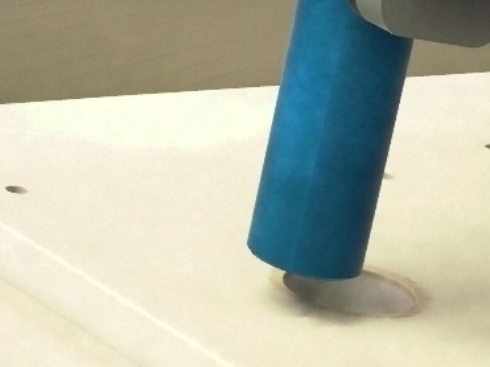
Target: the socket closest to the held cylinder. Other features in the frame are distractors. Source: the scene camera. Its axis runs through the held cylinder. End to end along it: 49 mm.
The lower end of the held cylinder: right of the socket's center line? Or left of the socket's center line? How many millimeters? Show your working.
Bottom at (302, 262), socket at (349, 287)
Gap along the axis ≈ 5.7 mm
Pushed straight in, it lands at (296, 303)
Its miss has a component of 50.5 px left
Scale that way ≈ 7.59 px/mm
Offset = 50.5 / 7.59 = 6.7 mm
Final answer: Left, 6.7 mm
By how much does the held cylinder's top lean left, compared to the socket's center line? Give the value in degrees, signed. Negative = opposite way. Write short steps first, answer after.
Bottom at (302, 262)
30 mm back along its center line: (352, 38)
If it were straight, that would be at (341, 39)
The difference has a component of 11.2 px right
At about 7.93 px/mm, that's 11.2 / 7.93 = 1.4 mm
Its top leans asin(1.4 / 30) = 3° that way, so its bottom points left
Final answer: -3
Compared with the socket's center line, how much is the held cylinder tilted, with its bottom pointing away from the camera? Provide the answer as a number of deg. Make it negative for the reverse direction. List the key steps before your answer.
Bottom at (302, 262)
30 mm back along its center line: (352, 38)
If it were straight, that would be at (341, 39)
The difference has a component of 3.8 px away from the camera
At about 2.02 px/mm, that's 3.8 / 2.02 = 1.9 mm
Its top leans asin(1.9 / 30) = 4° that way, so its bottom points toward the camera
Final answer: -4
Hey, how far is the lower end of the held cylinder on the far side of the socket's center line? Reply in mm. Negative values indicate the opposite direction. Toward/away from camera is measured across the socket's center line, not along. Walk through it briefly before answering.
Bottom at (302, 262), socket at (349, 287)
Gap along the axis ≈ 5.7 mm
Pushed straight in, it lands at (296, 303)
Its miss has a component of 24.1 px toward the camera
Scale that way ≈ 2.51 px/mm
Offset = 24.1 / 2.51 = 9.6 mm
Final answer: -9.6
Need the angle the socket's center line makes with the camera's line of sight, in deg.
71 deg
